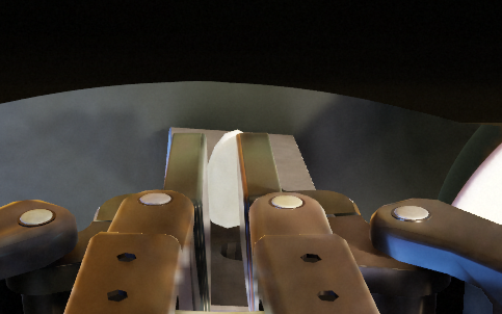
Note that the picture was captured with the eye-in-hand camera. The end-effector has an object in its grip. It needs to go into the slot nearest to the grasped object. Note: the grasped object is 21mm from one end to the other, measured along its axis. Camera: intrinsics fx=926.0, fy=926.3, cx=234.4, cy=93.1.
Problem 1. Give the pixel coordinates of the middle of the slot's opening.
(260,252)

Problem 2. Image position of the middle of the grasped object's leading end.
(227,227)

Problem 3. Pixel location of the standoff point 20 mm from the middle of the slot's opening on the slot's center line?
(272,162)

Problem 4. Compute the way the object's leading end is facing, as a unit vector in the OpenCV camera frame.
[-0.10, 0.98, 0.19]

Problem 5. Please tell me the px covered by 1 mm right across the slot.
4.9

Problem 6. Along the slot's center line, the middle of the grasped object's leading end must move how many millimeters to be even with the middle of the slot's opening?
2.9 mm

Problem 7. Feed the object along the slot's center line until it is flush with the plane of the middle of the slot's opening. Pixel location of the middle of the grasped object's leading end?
(225,240)

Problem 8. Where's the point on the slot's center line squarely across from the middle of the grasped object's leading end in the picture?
(261,239)

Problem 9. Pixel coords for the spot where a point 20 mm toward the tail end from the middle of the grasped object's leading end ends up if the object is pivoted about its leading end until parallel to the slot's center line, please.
(237,137)

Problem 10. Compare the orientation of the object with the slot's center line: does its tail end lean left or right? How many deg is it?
left, 1 deg

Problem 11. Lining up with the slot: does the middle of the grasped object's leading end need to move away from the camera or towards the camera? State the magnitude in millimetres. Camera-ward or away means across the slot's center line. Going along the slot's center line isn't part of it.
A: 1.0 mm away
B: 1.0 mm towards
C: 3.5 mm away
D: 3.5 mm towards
D

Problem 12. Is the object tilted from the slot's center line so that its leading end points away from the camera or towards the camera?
towards

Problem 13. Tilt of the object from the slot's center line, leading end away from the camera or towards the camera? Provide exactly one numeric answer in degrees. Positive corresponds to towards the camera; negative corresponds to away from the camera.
+7
